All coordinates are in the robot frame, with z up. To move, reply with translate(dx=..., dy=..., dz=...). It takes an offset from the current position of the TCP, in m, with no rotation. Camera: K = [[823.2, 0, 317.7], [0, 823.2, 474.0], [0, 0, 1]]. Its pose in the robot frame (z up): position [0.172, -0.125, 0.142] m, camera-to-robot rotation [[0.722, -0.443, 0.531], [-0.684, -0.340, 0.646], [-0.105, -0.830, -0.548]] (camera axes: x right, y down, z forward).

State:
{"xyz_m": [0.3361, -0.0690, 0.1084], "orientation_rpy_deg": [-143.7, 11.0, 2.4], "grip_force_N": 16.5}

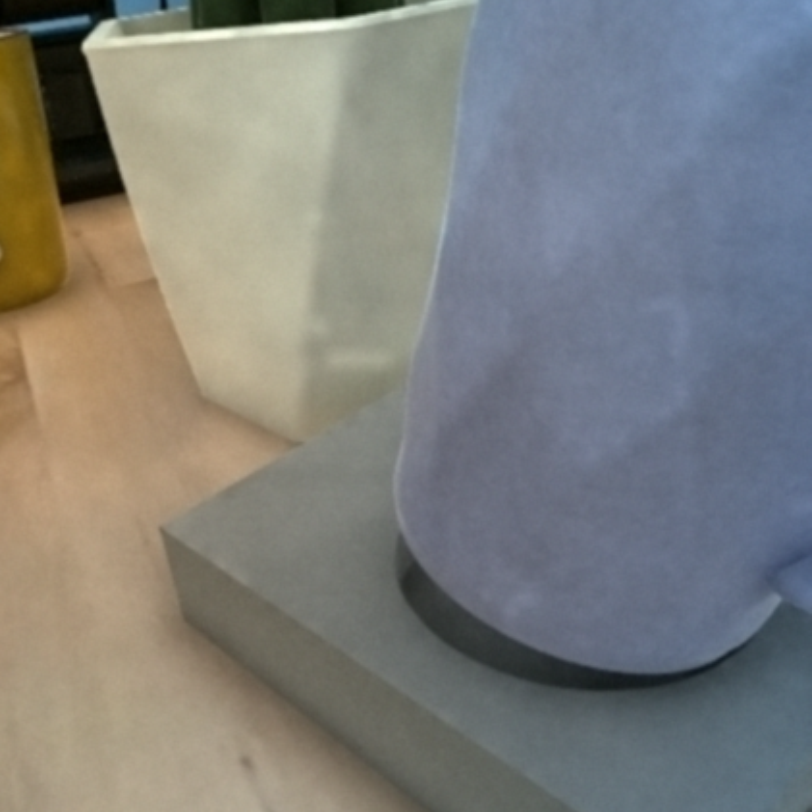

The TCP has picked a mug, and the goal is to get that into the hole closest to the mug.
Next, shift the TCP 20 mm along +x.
translate(dx=0.0200, dy=0.0000, dz=0.0000)

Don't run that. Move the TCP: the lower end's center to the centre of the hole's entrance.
translate(dx=0.0059, dy=0.0023, dz=-0.0096)
